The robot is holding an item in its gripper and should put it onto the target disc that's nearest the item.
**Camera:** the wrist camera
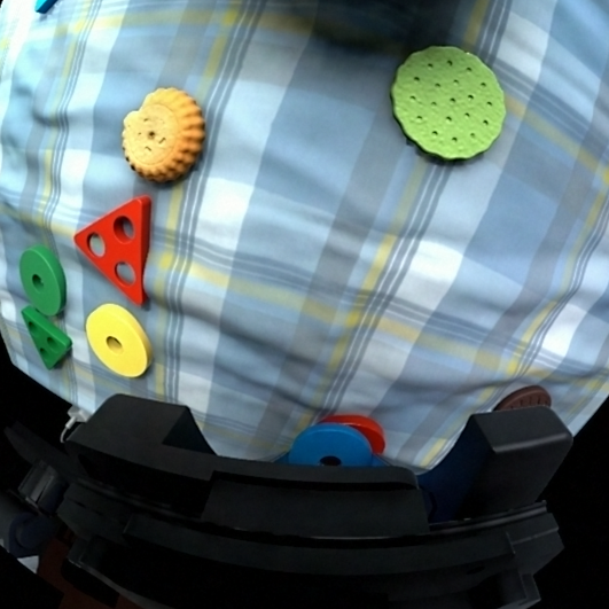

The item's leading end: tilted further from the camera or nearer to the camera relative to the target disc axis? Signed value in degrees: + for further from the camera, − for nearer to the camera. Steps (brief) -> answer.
If it were straight, the item would be seen about 56° from end-on
It's seen about 34° from end-on
Its back end leans 56 - 34 = 22° nearer to the camera, so its leading end points further from the camera
So: 22
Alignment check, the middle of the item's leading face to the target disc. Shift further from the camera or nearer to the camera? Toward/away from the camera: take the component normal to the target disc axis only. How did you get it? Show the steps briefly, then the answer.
Leading end at (330, 457), target disc at (347, 448)
Gap along the axis ≈ 12.5 mm
Pushed straight on, it lands at (331, 440)
Its miss has a component of 7.6 px nearer to the camera
Scale that way ≈ 0.99 px/mm
Offset = 7.6 / 0.99 = 7.7 mm
So: Further
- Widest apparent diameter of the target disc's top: 77 px
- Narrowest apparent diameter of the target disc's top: 43 px
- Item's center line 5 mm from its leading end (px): (330, 462)
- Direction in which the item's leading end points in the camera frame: [0.03, -0.06, 1.00]
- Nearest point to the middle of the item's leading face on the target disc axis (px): (346, 465)
